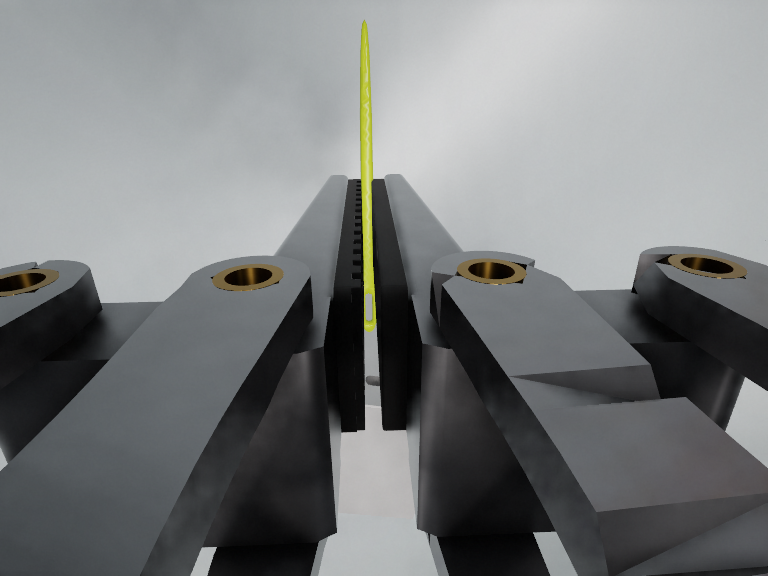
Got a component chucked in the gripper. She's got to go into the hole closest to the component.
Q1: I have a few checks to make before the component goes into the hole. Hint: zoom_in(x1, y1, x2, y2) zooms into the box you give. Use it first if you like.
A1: zoom_in(250, 220, 470, 440)
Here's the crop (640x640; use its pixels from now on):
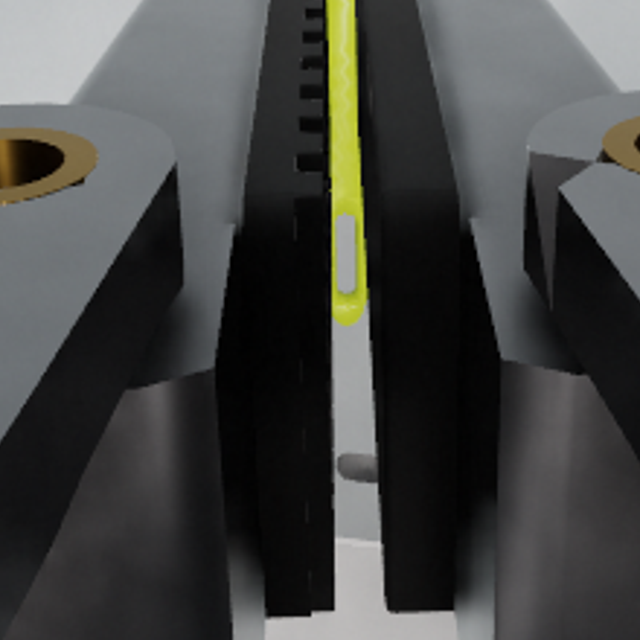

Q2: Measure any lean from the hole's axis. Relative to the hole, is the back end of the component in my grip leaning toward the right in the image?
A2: No

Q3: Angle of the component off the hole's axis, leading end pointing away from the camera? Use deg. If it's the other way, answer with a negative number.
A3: 1

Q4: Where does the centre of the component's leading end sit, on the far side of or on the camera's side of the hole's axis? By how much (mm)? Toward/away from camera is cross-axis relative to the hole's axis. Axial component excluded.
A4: Camera's side, 3.8 mm

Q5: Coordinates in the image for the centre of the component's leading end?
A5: (347, 323)

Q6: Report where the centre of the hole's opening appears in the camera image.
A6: (365, 468)

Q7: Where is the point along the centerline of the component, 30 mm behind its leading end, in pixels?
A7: (341, 18)

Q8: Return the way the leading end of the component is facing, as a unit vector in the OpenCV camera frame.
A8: [0.00, 0.88, 0.47]

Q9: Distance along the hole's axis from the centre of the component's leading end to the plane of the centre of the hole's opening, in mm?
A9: 19.0 mm

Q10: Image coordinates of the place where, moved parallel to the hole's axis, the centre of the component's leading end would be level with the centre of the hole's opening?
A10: (312, 481)

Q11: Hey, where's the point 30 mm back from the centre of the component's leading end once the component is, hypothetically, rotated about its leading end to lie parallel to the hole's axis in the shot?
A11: (411, 24)
